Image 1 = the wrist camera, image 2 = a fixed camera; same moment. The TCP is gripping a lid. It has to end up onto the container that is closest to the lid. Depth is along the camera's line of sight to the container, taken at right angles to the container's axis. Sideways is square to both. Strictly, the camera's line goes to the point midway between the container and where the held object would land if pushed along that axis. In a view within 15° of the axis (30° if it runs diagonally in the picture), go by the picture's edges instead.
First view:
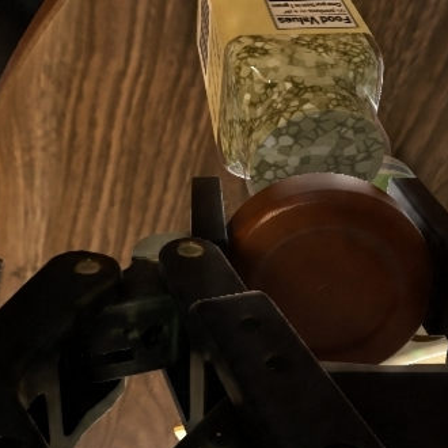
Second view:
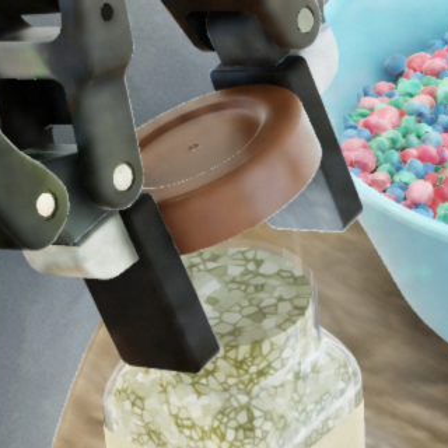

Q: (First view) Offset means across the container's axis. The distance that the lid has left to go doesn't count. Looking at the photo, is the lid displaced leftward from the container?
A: Yes
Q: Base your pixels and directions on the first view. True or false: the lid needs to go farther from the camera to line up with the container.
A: False
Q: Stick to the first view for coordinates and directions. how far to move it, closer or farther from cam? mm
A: closer, 1.5 mm
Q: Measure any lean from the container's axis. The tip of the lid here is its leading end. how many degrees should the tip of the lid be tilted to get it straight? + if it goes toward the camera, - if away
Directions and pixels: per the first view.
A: +21.5°
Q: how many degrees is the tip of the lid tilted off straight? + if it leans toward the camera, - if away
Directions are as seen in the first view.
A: -21.5°
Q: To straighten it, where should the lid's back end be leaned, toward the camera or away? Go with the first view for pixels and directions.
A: It should be leaned away from the camera.
